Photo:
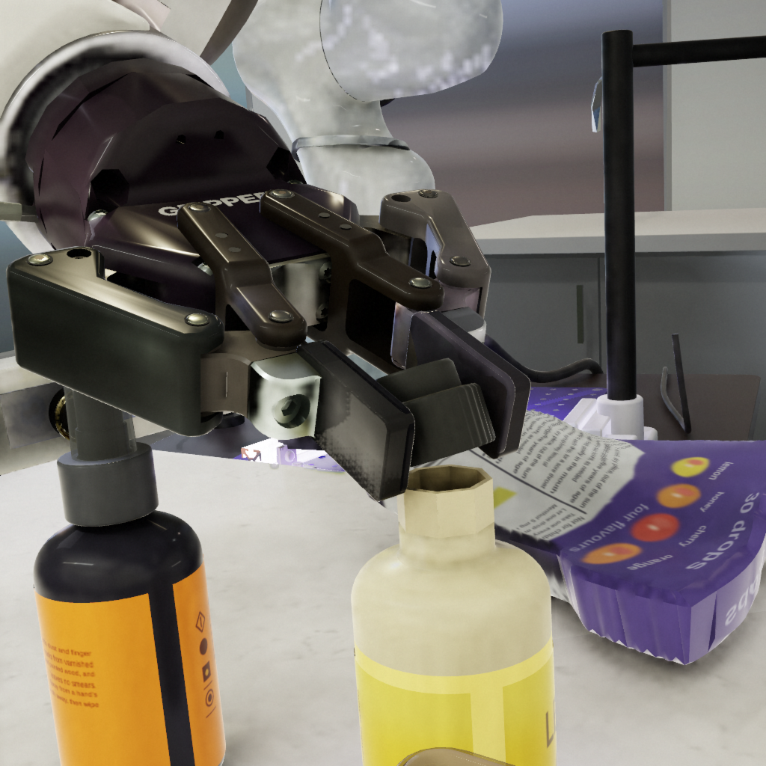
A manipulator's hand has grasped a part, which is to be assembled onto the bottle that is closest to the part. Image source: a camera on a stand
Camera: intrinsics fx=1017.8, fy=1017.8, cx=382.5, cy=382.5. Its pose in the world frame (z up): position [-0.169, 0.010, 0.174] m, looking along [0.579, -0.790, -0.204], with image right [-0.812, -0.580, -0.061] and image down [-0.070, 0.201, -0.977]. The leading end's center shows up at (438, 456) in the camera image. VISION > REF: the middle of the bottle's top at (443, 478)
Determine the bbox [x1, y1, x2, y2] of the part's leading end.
[380, 439, 496, 474]
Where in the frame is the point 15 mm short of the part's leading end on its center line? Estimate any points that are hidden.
(419, 392)
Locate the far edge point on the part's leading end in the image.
(441, 452)
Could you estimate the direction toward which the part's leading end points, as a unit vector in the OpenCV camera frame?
[0.29, 0.96, -0.04]
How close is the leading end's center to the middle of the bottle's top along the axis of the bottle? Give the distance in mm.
5.6 mm
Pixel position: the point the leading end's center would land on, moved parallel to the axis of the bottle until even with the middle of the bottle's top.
(439, 480)
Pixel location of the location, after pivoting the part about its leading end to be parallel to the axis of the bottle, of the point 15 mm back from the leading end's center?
(434, 391)
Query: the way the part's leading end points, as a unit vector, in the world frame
[-0.32, 0.06, -0.95]
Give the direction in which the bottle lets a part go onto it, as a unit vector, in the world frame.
[0.00, 0.00, -1.00]
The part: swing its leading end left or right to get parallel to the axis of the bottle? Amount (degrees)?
left, 14°
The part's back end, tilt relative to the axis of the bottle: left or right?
left
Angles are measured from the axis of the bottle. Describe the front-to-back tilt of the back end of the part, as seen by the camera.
Leaning away from the camera
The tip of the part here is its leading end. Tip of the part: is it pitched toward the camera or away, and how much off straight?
Toward, 13°
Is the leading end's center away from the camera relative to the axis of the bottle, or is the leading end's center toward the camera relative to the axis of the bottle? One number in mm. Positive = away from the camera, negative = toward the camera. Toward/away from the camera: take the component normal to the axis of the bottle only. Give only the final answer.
-1.5
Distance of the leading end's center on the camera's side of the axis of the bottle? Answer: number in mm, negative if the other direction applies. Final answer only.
1.5
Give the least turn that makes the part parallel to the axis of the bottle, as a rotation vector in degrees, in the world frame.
[-3, -19, 0]
